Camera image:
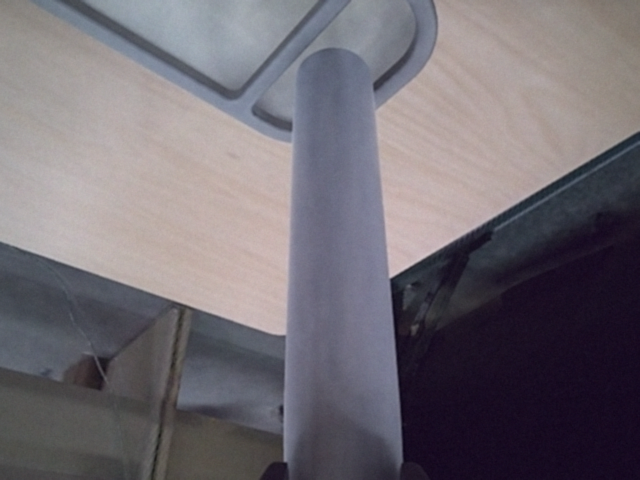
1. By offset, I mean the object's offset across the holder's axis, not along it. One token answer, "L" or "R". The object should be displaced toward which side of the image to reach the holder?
R

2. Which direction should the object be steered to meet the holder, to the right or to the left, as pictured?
It should be steered to the right.

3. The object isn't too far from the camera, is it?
No, it isn't.
